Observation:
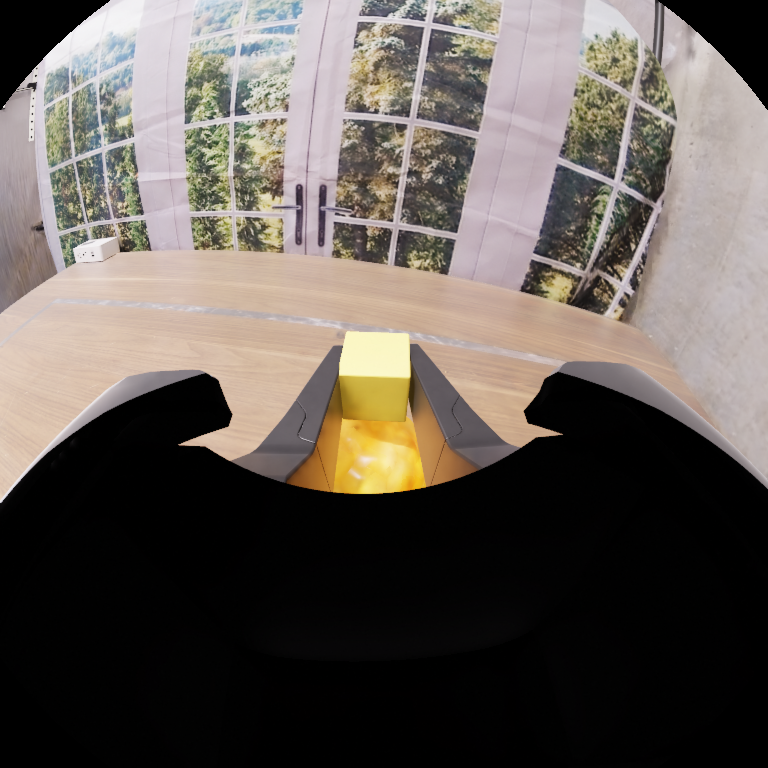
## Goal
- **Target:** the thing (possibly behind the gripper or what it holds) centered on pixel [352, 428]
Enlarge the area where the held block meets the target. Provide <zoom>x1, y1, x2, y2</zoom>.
<zoom>310, 310, 470, 470</zoom>
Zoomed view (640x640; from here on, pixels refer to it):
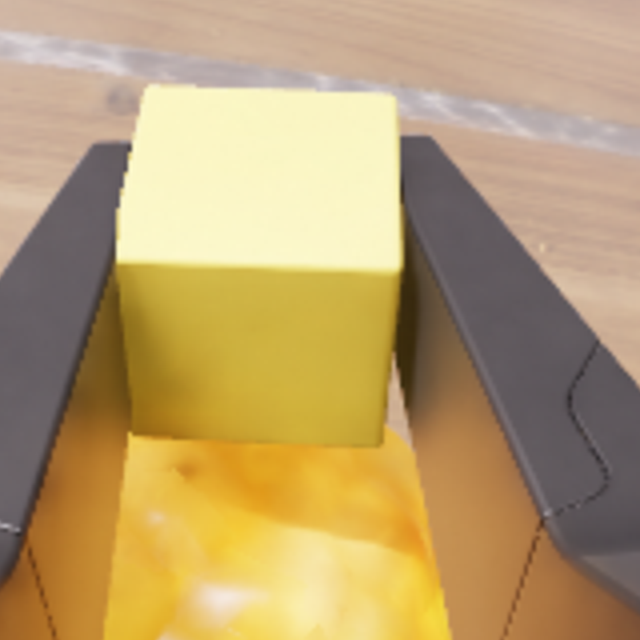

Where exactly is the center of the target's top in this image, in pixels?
(170, 473)

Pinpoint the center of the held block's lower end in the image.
(263, 352)

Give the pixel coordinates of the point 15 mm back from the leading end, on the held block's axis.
(263, 245)

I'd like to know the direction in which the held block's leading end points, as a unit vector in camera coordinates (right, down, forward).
[-0.02, 0.70, 0.71]

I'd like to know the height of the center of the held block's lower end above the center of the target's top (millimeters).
10.6

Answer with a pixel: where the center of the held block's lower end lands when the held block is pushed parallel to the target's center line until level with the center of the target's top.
(253, 424)

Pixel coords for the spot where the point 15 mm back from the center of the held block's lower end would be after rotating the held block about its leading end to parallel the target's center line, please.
(280, 236)

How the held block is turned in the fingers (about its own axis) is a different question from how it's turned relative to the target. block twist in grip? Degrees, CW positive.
+5°

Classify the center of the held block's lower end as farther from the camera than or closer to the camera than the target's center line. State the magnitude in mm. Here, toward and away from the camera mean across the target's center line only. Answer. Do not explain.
8.6 mm farther

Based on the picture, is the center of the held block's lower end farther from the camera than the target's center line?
Yes

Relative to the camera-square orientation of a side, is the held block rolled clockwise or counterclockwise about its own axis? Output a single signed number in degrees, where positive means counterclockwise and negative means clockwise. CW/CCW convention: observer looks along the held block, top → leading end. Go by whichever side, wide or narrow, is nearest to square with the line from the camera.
-4

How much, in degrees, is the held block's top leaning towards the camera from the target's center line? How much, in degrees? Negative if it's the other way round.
+6

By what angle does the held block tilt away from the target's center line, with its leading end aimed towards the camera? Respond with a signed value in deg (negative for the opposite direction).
-6
